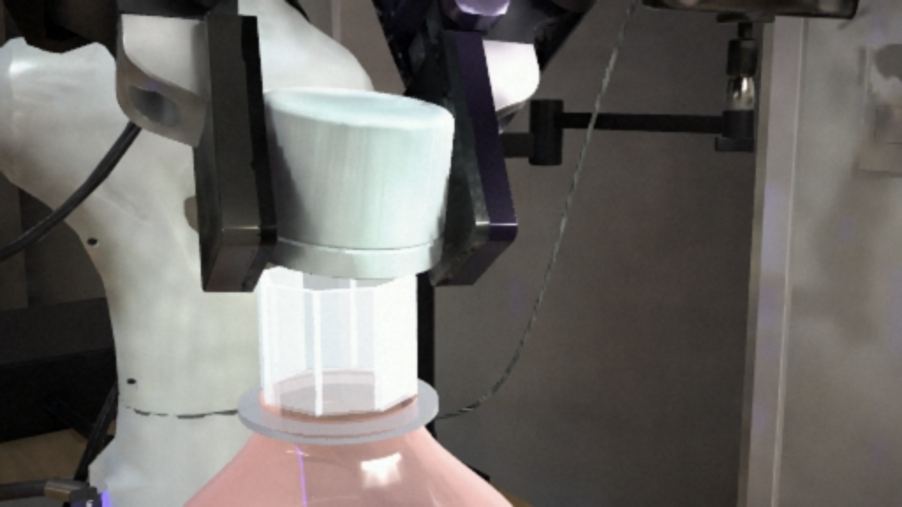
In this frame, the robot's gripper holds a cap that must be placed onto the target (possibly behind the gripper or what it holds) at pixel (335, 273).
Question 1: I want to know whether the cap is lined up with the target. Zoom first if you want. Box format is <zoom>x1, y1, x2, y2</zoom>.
<zoom>200, 60, 530, 390</zoom>
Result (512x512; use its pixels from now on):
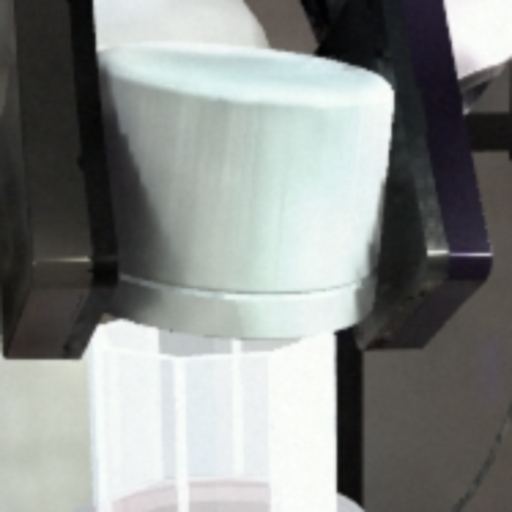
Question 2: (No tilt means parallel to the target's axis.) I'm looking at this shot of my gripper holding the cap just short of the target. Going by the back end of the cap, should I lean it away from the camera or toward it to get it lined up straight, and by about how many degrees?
Away from the camera, 7.7°
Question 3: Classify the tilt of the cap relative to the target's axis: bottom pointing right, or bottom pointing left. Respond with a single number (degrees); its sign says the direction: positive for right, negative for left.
-5.9
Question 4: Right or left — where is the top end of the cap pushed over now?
It is pushed over to the right.
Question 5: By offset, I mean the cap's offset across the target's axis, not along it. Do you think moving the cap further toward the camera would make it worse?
Yes
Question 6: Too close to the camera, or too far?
Too close.
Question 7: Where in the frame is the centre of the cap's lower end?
[222, 289]
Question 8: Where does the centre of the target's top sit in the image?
[208, 331]
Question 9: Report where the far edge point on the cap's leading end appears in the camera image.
[222, 247]
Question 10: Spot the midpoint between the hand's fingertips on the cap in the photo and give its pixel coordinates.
[251, 327]
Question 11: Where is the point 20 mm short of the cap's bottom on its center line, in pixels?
[239, 98]
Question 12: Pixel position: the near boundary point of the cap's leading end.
[221, 340]
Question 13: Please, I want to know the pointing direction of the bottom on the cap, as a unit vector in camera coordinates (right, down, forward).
[-0.12, 0.95, 0.29]
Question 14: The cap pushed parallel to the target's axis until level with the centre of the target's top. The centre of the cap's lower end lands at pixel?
[222, 335]
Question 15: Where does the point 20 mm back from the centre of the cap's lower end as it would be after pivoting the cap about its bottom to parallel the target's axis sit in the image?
[218, 94]
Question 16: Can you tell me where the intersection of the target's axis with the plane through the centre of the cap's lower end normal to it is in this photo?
[207, 285]
